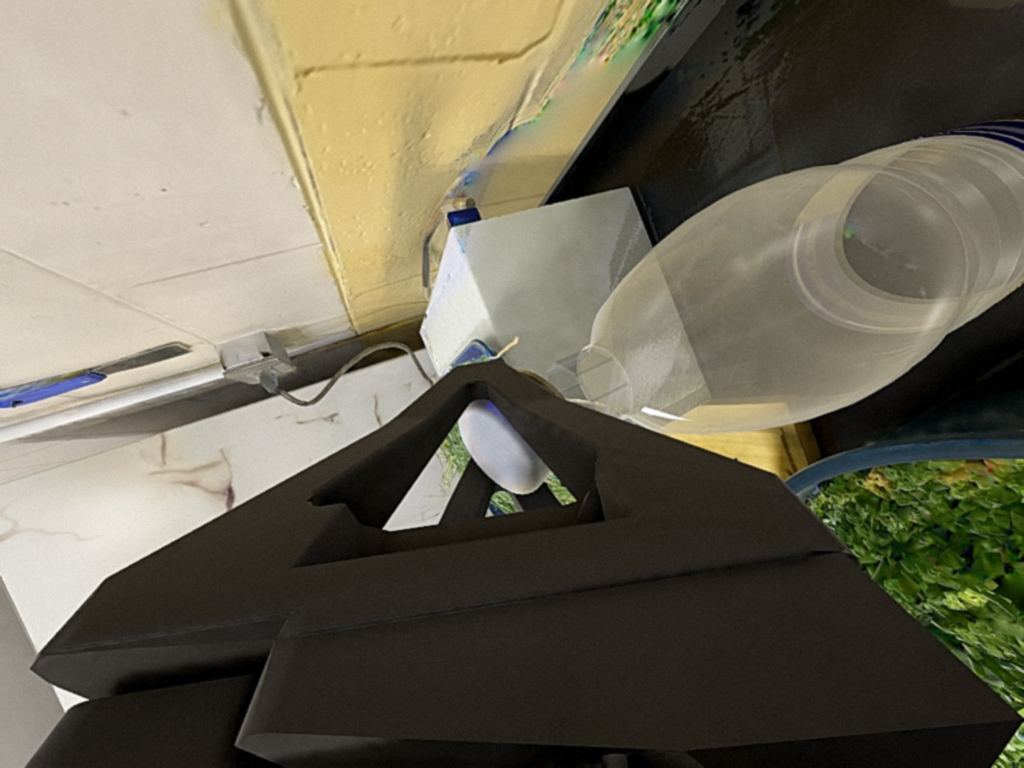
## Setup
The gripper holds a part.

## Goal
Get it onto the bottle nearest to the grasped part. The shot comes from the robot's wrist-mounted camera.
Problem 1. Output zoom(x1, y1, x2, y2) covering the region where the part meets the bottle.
zoom(440, 260, 660, 480)
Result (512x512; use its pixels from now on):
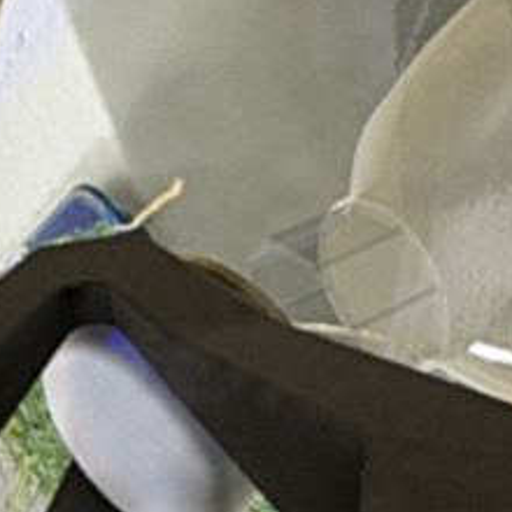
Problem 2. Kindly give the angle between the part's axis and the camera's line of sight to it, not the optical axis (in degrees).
55 deg
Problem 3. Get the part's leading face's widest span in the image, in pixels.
254 px
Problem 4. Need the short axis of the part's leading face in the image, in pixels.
145 px
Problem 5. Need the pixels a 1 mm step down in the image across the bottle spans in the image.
7.4
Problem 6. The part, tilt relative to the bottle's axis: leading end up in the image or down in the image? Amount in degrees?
up, 13 deg
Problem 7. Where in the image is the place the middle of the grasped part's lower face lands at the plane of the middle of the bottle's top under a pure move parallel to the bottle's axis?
(298, 327)
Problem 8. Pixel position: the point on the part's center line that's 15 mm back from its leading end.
(142, 433)
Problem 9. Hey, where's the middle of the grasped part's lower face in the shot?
(219, 365)
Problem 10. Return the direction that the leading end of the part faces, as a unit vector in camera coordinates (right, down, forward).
[0.66, -0.48, 0.58]
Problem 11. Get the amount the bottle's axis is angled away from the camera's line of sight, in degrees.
62 deg
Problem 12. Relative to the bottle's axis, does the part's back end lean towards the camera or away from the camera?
towards
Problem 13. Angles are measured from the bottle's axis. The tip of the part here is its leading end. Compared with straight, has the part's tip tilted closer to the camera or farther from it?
Farther from the camera.
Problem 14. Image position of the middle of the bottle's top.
(297, 326)
